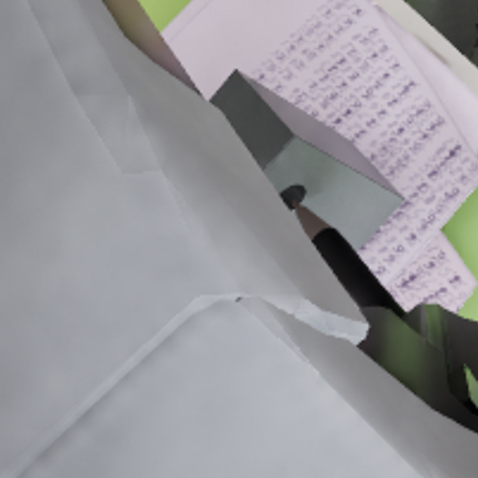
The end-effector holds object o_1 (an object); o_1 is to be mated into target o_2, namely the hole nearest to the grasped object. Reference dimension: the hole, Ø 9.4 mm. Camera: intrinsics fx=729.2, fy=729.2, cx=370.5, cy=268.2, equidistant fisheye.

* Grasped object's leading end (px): [293, 200]
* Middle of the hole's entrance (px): [290, 198]
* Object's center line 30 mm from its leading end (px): [355, 278]
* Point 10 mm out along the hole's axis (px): [311, 224]
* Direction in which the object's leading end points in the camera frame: [-0.54, -0.65, 0.54]
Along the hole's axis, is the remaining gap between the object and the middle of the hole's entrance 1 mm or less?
Yes
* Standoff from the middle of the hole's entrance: 0.7 mm
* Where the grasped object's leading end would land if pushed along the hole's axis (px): [291, 198]
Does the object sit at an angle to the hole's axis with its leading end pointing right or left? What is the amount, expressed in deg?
0 degrees
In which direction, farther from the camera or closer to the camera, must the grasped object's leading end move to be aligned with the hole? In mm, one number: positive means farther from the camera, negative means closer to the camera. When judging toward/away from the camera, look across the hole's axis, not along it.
-0.4
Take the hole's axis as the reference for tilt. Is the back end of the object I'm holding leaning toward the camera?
Yes.
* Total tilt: 6 degrees
